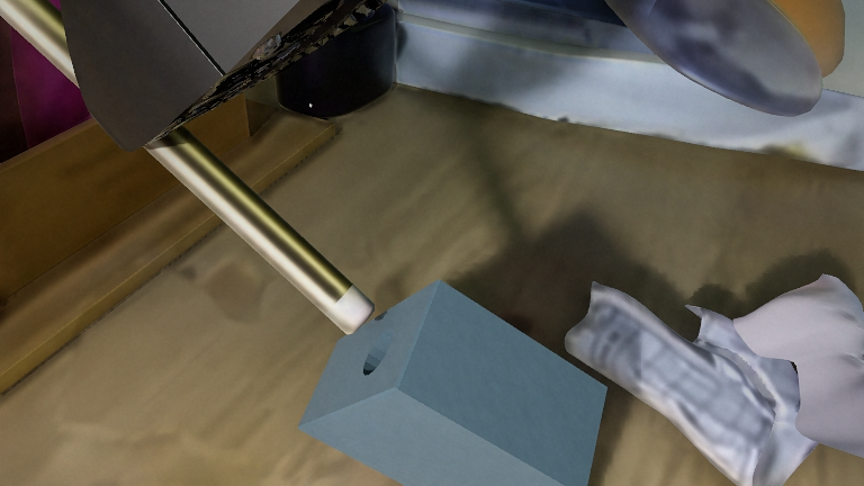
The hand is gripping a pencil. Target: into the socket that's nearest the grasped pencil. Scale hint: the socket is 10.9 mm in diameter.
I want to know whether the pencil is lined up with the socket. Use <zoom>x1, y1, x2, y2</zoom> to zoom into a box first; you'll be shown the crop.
<zoom>210, 200, 440, 430</zoom>
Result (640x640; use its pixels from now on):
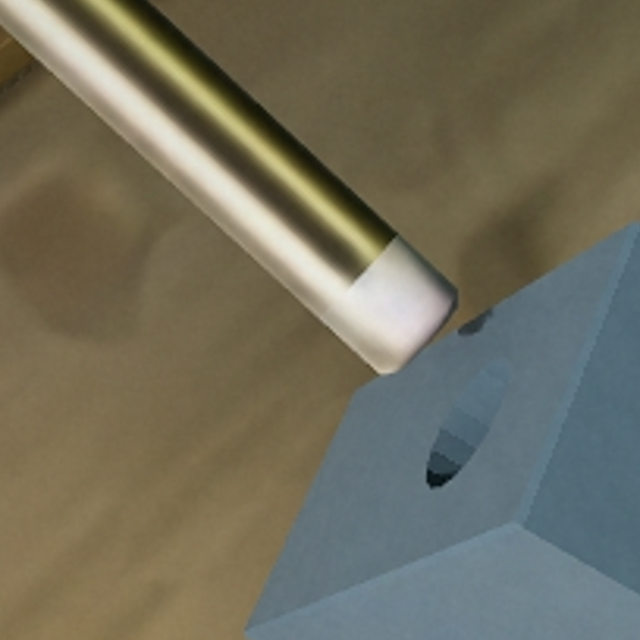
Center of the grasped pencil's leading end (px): (426, 338)
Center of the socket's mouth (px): (467, 422)
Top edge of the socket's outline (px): (506, 357)
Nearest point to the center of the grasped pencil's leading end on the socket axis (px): (412, 389)
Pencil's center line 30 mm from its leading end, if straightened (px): (73, 126)
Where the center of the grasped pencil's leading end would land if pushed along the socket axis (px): (480, 370)
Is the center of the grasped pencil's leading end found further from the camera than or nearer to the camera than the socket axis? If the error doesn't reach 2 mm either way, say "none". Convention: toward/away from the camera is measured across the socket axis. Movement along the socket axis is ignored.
Further
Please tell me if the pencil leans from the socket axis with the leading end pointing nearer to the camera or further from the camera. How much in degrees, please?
Nearer, 8°
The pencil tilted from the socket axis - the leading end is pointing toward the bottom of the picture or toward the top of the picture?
Down
